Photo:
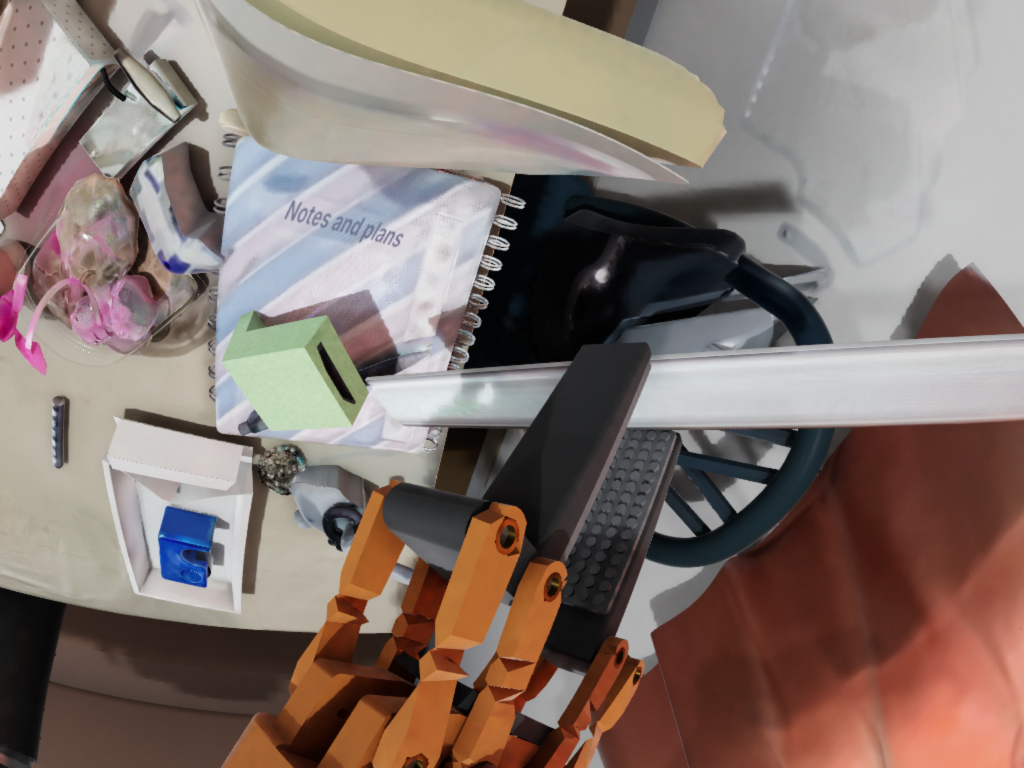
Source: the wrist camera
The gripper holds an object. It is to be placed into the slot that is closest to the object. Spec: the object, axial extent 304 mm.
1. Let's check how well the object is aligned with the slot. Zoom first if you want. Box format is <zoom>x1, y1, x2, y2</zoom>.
<zoom>230, 210, 650, 630</zoom>
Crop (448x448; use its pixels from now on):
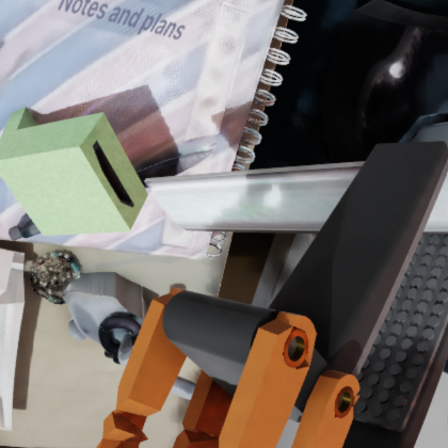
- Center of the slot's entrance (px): (112, 178)
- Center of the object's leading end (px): (165, 207)
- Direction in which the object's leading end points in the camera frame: [-0.80, 0.04, 0.59]
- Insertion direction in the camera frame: [-0.96, 0.08, 0.28]
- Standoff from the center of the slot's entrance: 30.5 mm
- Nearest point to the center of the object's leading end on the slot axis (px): (169, 172)
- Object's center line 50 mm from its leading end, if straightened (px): (277, 198)

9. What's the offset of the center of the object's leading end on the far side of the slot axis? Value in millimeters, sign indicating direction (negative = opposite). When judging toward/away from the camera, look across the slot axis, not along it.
-5.8

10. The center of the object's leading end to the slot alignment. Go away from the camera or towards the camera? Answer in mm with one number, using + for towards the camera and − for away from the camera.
-5.8

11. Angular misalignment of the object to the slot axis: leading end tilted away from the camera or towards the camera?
Away

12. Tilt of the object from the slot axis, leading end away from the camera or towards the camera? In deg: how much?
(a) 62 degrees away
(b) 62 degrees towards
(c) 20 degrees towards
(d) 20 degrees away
d

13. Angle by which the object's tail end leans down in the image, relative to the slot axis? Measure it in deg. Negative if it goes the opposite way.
1

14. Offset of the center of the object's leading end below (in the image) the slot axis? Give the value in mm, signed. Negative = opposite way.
14.5
